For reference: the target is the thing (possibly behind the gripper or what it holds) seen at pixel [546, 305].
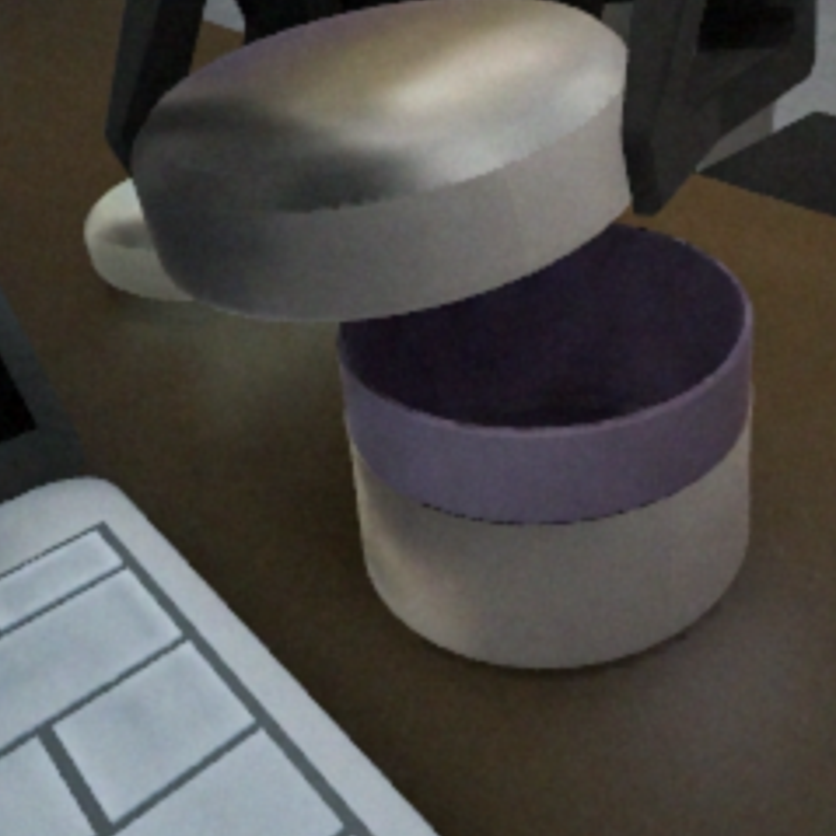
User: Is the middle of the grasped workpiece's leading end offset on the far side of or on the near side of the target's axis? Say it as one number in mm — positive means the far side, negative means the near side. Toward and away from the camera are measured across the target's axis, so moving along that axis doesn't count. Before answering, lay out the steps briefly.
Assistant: Bottom at (412, 185), target at (546, 305)
Gap along the axis ≈ 19.2 mm
Pushed straight on, it lands at (426, 298)
Its miss has a component of 18.5 px to the far side
Scale that way ≈ 3.21 px/mm
Offset = 18.5 / 3.21 = 5.8 mm
Answer: 5.8
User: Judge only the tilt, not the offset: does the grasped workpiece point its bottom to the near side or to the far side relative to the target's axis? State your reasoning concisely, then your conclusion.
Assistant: If it were straight, the grasped workpiece would be seen about 67° from end-on
It's seen about 64° from end-on
Its upper end leans 67 - 64 = 3° to the near side, so its bottom points to the far side
Answer: Far side
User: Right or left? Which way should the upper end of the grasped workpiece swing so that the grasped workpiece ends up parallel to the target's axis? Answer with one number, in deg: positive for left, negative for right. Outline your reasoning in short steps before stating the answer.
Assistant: Bottom at (412, 185)
10 mm back along its center line: (395, 123)
If it were straight, that would be at (404, 120)
The difference has a component of 8.2 px left
At about 7.18 px/mm, that's 8.2 / 7.18 = 1.1 mm
Its upper end leans asin(1.1 / 10) = 6° that way, so its bottom points right
Answer: -6
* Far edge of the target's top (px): (528, 218)
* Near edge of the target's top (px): (571, 433)
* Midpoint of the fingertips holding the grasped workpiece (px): (374, 176)
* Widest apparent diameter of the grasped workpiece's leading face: 498 px
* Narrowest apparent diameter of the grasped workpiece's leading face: 221 px
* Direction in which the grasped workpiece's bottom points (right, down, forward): [0.12, 0.83, 0.54]
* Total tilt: 8°
